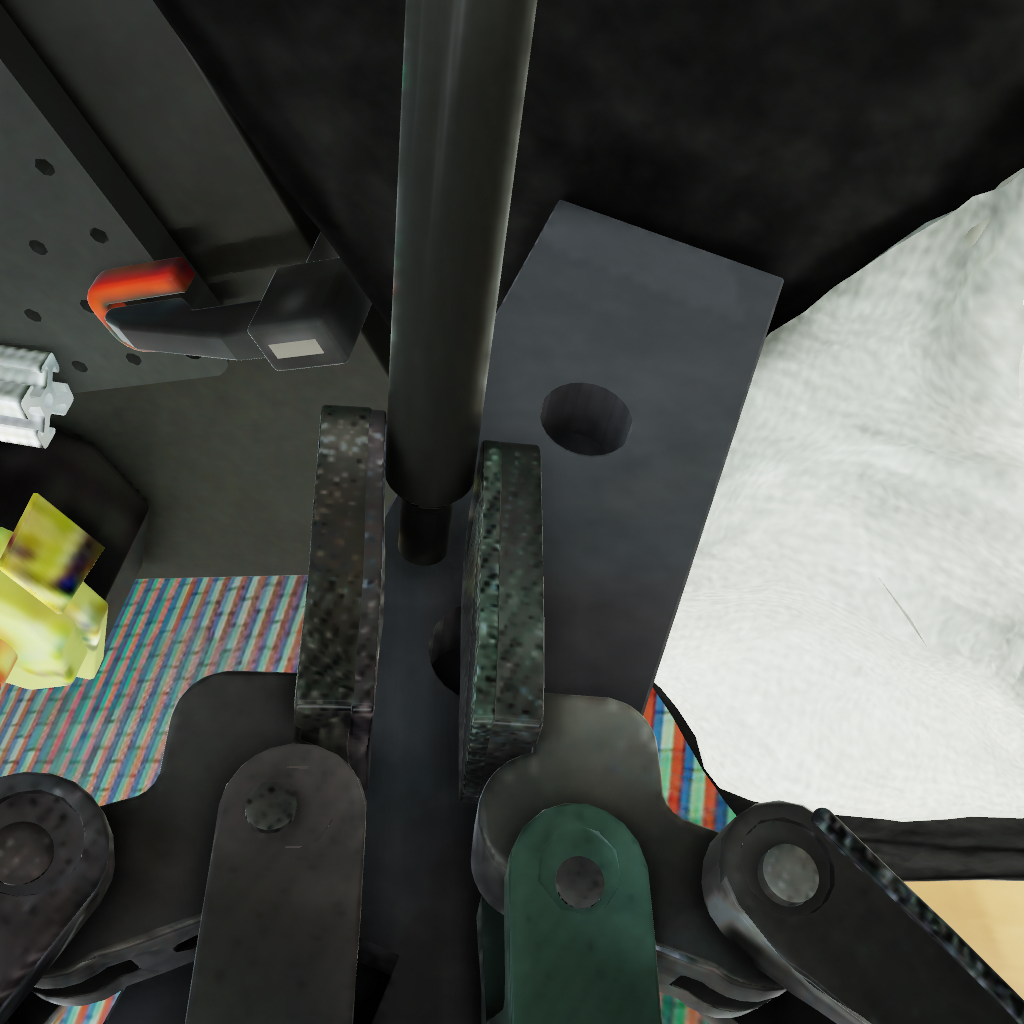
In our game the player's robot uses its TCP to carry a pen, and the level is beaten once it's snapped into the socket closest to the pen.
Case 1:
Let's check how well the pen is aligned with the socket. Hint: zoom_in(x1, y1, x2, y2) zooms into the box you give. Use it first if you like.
zoom_in(180, 260, 730, 810)
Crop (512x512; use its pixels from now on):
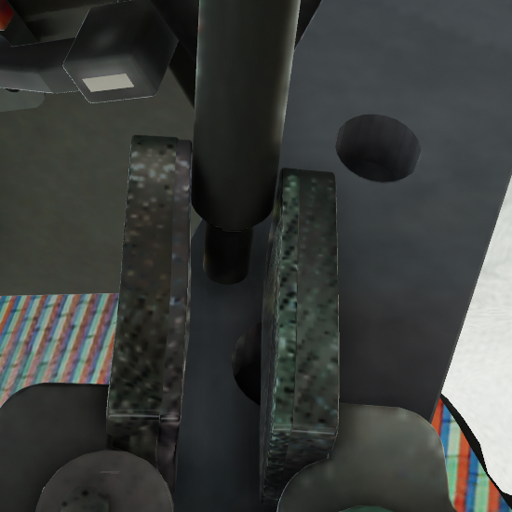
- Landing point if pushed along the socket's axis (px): (220, 319)
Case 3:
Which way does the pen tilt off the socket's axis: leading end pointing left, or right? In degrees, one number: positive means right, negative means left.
+1
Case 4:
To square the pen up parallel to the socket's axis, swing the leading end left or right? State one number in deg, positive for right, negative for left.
-1
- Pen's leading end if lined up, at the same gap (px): (294, 314)
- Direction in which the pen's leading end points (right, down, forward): [-0.12, 0.68, 0.72]
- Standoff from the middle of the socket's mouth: 14.1 mm
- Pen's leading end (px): (226, 267)
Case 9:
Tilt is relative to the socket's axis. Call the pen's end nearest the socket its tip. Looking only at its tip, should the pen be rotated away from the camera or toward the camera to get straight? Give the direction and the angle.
Away from the camera, 9°
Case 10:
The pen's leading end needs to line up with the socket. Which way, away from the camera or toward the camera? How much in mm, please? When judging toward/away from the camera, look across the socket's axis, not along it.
5.3 mm toward
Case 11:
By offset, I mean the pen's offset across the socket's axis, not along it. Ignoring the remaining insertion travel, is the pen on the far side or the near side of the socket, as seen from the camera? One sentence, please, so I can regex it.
It is on the far side.
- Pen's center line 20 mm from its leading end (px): (236, 154)
